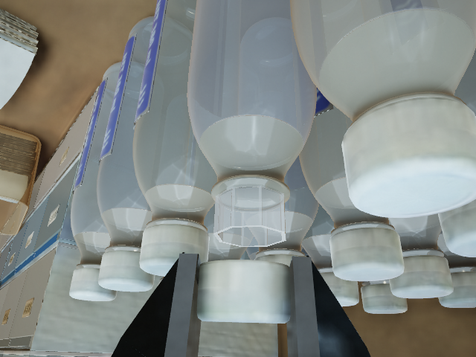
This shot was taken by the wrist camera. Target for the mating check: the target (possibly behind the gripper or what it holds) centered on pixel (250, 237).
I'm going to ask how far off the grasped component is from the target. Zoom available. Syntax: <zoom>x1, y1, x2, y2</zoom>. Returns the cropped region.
<zoom>170, 180, 340, 350</zoom>
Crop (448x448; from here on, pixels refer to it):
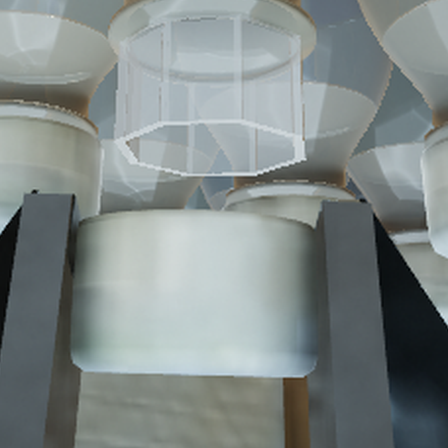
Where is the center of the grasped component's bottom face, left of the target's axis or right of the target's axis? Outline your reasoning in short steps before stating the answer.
Leading end at (195, 228), target at (211, 150)
Gap along the axis ≈ 10.2 mm
Pushed straight on, it lands at (197, 155)
Its miss has a component of 14.5 px left
Scale that way ≈ 7.25 px/mm
Offset = 14.5 / 7.25 = 2.0 mm
=> Left
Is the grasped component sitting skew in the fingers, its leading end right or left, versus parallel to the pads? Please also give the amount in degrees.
0°
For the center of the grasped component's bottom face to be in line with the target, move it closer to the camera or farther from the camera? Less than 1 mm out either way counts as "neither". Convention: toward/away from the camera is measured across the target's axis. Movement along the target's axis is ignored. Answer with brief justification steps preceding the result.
Leading end at (195, 228), target at (211, 150)
Gap along the axis ≈ 10.2 mm
Pushed straight on, it lands at (197, 155)
Its miss has a component of 5.7 px farther from the camera
Scale that way ≈ 2.16 px/mm
Offset = 5.7 / 2.16 = 2.6 mm
=> Closer
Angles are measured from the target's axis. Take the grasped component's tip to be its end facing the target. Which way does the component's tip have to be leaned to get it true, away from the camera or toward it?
Away
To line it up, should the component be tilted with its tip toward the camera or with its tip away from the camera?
Tilt it 5° with its tip away from the camera.
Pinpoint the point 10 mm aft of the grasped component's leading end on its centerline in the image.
(194, 306)
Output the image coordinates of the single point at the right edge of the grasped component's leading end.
(317, 231)
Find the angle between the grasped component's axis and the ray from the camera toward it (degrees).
82
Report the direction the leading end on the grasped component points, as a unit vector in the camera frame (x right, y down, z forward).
[0.03, -0.93, 0.37]
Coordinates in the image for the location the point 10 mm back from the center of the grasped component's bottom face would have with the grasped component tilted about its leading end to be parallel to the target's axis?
(194, 306)
